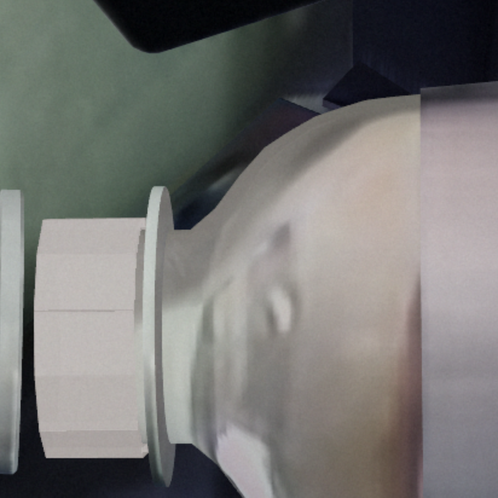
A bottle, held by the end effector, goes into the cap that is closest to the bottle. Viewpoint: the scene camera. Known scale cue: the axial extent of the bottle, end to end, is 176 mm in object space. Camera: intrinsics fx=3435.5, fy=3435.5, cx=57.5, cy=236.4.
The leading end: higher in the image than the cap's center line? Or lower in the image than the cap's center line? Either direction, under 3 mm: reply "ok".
ok
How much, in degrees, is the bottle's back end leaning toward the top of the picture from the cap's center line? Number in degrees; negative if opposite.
2
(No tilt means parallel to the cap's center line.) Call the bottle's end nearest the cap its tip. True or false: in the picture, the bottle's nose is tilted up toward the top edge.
False
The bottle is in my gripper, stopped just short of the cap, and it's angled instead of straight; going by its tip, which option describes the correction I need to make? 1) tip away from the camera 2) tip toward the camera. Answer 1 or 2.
2
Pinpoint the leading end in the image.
(48, 337)
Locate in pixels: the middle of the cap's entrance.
(19, 331)
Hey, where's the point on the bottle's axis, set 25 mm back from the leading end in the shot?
(231, 336)
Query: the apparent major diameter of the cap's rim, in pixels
251
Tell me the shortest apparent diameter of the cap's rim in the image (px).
5
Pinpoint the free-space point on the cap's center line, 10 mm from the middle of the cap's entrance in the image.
(92, 332)
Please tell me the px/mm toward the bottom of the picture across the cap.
7.3
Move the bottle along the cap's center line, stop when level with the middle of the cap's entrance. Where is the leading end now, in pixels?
(20, 336)
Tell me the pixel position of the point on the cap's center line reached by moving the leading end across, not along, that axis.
(47, 331)
